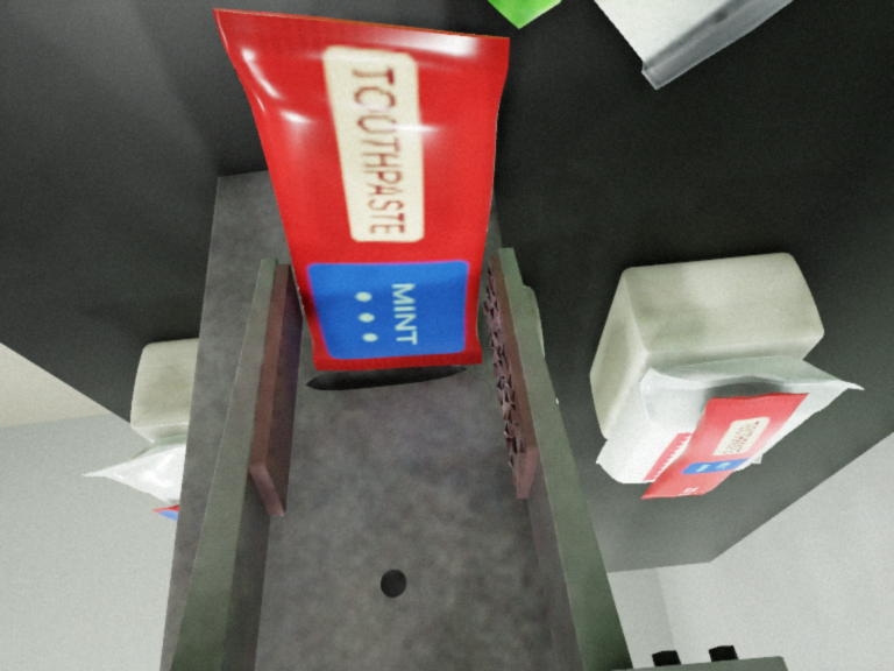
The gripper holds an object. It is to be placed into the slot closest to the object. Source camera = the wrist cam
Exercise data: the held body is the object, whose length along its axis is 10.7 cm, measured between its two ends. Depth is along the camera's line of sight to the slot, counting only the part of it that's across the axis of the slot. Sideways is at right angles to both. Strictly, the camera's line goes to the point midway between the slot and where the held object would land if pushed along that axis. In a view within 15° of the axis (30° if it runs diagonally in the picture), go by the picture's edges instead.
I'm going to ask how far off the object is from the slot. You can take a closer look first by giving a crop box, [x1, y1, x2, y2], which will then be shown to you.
[160, 0, 690, 530]
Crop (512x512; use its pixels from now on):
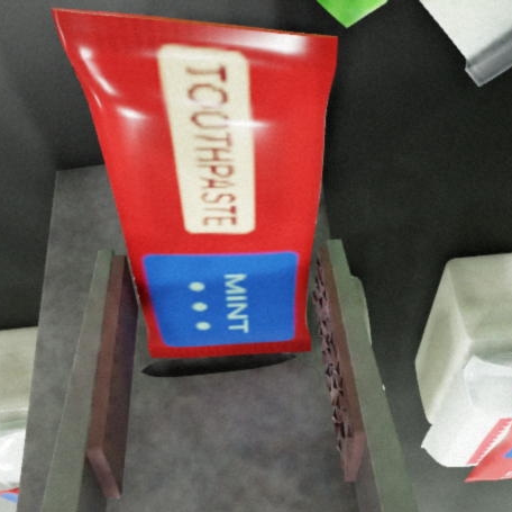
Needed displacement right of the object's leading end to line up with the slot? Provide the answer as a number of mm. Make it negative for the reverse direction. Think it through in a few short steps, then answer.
Leading end at [231, 354], slot at [218, 363]
Gap along the axis ≈ 5.7 mm
Pushed straight in, it lands at [234, 362]
Its miss has a component of 16.0 px right
Scale that way ≈ 3.26 px/mm
Offset = 16.0 / 3.26 = 4.9 mm
=> -4.9
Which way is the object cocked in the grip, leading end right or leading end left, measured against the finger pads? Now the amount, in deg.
1 degree right
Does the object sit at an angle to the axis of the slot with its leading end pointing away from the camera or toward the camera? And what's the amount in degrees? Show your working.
Leading end at [231, 354]
50 mm back along its center line: [219, 245]
If it were straight, that would be at [194, 260]
The difference has a component of 5.8 px away from the camera
At about 3.51 px/mm, that's 5.8 / 3.51 = 1.7 mm
Its tail end leans asin(1.7 / 50) = 2° that way, so its leading end points toward the camera
=> 2 degrees toward
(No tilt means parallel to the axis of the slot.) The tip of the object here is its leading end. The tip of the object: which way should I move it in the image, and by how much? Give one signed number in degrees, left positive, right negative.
-8°
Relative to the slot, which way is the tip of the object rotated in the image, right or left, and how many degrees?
Left, 8 degrees
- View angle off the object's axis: 30 degrees
